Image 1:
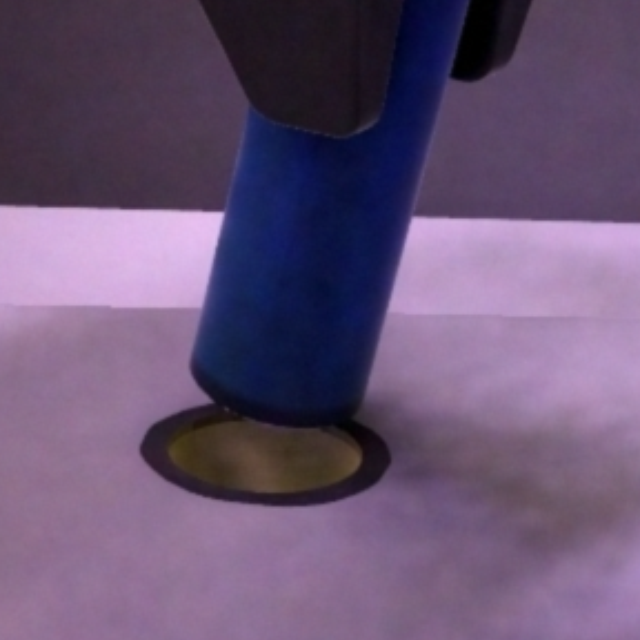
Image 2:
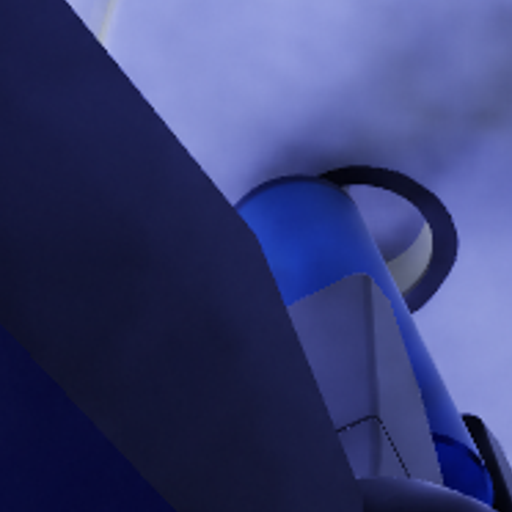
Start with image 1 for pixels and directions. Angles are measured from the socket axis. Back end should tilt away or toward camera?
away
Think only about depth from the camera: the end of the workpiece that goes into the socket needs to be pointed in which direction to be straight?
Toward the camera
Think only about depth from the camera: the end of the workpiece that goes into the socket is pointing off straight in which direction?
Away from the camera
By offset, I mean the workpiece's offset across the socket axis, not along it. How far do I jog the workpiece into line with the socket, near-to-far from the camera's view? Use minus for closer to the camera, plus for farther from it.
-8.1 mm
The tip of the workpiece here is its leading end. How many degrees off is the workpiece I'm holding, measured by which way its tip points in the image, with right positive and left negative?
-9°
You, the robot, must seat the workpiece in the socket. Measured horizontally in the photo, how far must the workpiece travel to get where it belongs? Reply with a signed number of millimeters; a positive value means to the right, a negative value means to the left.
-0.6 mm
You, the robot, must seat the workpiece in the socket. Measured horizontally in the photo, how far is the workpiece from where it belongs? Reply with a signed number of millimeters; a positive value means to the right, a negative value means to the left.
+0.6 mm
